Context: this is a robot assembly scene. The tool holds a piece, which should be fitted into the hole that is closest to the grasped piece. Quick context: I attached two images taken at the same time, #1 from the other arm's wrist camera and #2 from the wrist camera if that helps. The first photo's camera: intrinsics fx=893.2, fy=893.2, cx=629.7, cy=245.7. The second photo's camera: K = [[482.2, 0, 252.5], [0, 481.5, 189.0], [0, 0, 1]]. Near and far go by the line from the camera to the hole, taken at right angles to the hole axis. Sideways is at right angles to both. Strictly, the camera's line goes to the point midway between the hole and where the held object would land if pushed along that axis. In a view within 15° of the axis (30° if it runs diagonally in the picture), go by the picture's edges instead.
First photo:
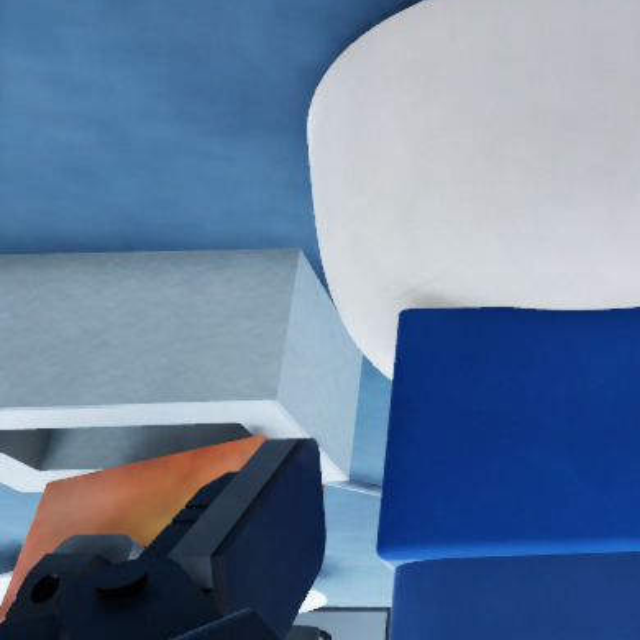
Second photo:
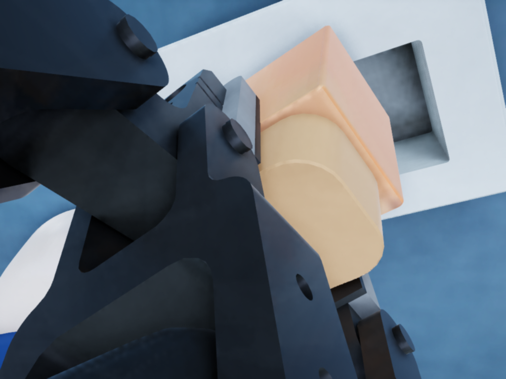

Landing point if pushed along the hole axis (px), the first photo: [195, 454]
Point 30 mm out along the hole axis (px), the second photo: [310, 169]
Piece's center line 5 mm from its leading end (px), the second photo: [262, 140]
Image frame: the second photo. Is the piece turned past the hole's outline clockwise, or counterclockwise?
counterclockwise
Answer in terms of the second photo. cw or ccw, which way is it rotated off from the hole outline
ccw
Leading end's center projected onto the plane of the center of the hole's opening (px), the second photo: [269, 125]
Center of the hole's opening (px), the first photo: [132, 448]
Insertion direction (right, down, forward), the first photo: [-0.04, -0.87, 0.49]
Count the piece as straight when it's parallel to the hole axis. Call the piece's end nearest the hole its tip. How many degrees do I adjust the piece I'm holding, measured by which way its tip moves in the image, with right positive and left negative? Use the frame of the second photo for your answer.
7°
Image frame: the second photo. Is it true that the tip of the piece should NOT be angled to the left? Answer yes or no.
yes
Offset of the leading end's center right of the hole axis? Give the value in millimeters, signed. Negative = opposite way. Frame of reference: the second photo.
-14.9
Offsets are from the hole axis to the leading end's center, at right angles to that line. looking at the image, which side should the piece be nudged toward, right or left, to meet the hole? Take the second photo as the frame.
right
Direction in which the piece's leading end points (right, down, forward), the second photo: [0.15, -0.56, 0.82]
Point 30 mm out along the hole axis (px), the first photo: [104, 568]
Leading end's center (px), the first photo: [190, 484]
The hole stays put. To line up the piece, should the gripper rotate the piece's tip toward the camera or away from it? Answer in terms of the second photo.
Rotate the tip 11° away from the camera.
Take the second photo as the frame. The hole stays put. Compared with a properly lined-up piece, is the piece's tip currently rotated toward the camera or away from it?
The tip is rotated 11° toward the camera.
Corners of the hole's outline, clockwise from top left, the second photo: [196, 113], [421, 38], [450, 161], [236, 216]
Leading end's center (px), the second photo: [264, 132]
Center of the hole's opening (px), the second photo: [319, 136]
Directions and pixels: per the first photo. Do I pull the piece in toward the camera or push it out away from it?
Pull it in toward the camera, 1.2 mm.
